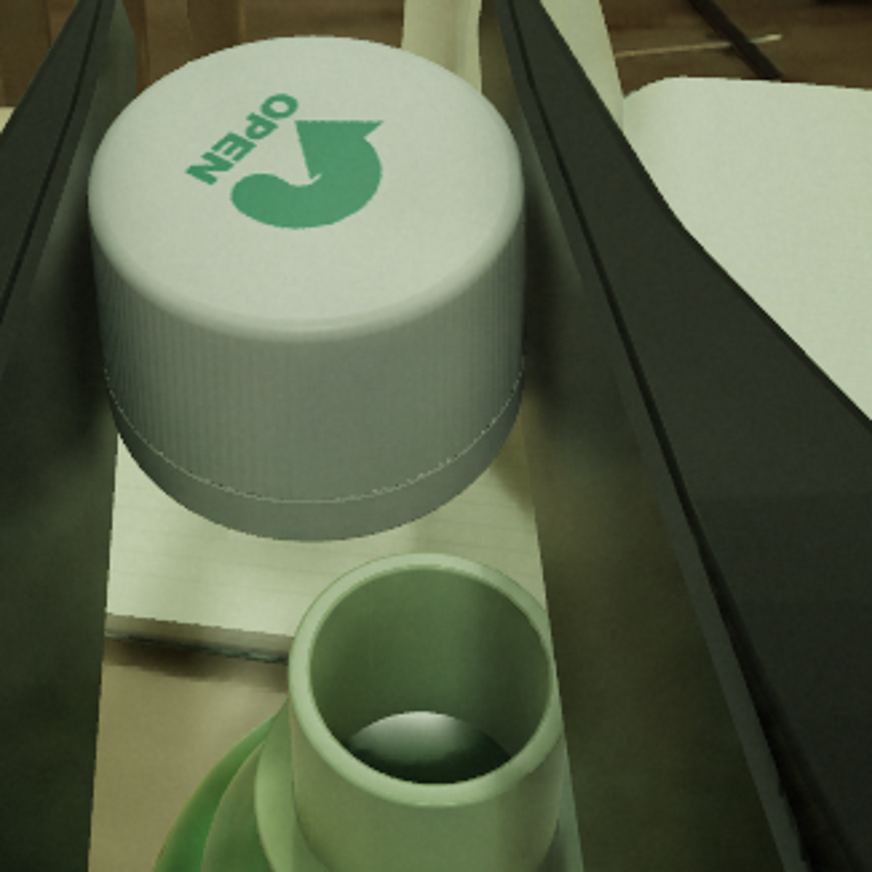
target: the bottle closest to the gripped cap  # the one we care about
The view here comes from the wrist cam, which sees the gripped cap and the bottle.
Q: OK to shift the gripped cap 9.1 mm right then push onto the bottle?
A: Yes. It's already straight, so go ahead.

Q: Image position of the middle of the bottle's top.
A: (429, 669)

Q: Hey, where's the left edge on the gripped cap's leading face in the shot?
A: (110, 366)

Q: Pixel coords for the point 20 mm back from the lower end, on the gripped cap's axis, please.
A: (304, 171)

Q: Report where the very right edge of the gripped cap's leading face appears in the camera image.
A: (523, 366)

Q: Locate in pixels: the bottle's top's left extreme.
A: (286, 666)

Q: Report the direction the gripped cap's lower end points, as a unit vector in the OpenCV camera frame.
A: [0.05, 0.78, 0.62]

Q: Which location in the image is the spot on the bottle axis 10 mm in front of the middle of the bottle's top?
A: (430, 601)

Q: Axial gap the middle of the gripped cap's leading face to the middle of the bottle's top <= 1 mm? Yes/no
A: No

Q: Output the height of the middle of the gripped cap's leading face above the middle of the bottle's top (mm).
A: 39.3 mm

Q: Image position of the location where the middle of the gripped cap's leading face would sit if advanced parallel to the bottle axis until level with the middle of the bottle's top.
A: (326, 668)

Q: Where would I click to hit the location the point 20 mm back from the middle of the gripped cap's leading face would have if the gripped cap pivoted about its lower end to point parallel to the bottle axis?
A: (307, 164)
